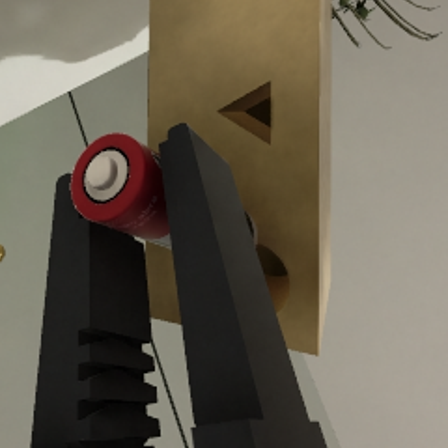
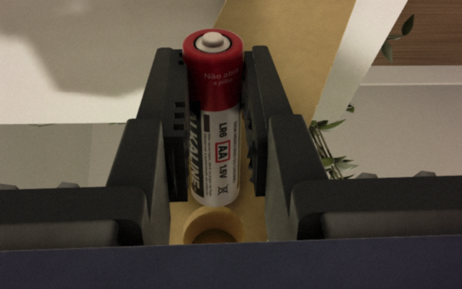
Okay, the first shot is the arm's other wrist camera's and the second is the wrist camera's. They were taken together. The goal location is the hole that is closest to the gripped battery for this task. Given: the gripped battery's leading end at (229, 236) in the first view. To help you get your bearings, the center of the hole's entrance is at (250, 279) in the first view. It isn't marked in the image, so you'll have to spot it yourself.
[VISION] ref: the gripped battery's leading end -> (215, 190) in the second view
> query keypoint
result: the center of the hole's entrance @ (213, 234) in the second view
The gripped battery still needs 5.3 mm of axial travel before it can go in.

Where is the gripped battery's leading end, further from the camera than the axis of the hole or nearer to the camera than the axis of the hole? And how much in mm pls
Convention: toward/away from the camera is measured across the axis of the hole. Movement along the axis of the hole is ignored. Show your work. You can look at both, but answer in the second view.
The second view: leading end at (215, 190), hole at (213, 234)
The first view: leading end at (229, 236), hole at (250, 279)
Let g be the gap along the axis, d the offset away from the second view's camera, and s the offset to the right in the second view
s ≈ 1.2 mm
In the second view it looks 12.5 mm out along the axis: 0.23 g + 0.97 d - 0.02 s = 12.5
In the first view it looks -5.0 mm out along the axis: 0.39 g - 0.53 d - 0.75 s = -5.0
Solving: g = 5.3 mm, d = 11.7 mm
Answer: Further, 11.7 mm
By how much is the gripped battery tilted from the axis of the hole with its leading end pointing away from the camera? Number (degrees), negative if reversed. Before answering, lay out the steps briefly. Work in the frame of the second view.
If it were straight, the gripped battery would be seen about 18° from end-on
It's seen about 43° from end-on
Its tail end leans 43 - 18 = 25° further from the camera, so its leading end points nearer to the camera
Answer: -25
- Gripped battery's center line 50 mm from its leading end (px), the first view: (100, 172)
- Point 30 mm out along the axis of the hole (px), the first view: (214, 336)
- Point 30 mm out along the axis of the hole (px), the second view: (211, 205)
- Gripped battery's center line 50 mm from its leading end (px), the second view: (212, 38)
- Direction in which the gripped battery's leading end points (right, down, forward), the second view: [-0.01, 0.75, 0.67]
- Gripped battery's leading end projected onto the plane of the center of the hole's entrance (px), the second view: (215, 195)
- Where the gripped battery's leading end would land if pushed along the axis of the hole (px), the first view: (235, 231)
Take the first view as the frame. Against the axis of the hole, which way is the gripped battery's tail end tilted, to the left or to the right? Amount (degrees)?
Left, 9°
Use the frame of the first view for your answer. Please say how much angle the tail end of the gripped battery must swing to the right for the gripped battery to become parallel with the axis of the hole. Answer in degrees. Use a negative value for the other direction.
9
